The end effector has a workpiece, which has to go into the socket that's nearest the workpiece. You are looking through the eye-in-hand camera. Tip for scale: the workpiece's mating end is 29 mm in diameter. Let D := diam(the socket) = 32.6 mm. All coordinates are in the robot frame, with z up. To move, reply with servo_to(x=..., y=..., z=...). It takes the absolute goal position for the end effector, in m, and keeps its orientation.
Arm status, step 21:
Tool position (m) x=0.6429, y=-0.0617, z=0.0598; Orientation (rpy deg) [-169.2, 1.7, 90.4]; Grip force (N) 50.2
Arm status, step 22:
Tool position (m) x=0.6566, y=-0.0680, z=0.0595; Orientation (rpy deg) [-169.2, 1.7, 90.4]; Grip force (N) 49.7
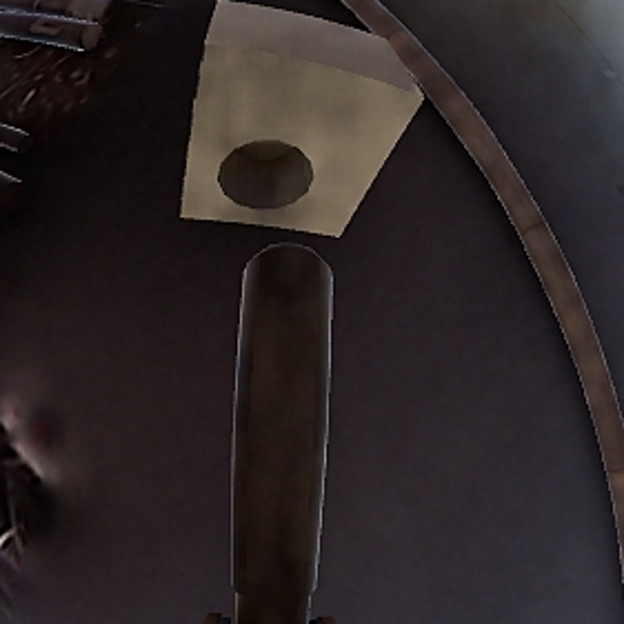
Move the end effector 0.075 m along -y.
servo_to(x=0.6566, y=-0.1430, z=0.0595)
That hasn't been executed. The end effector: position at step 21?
x=0.6429, y=-0.0617, z=0.0598
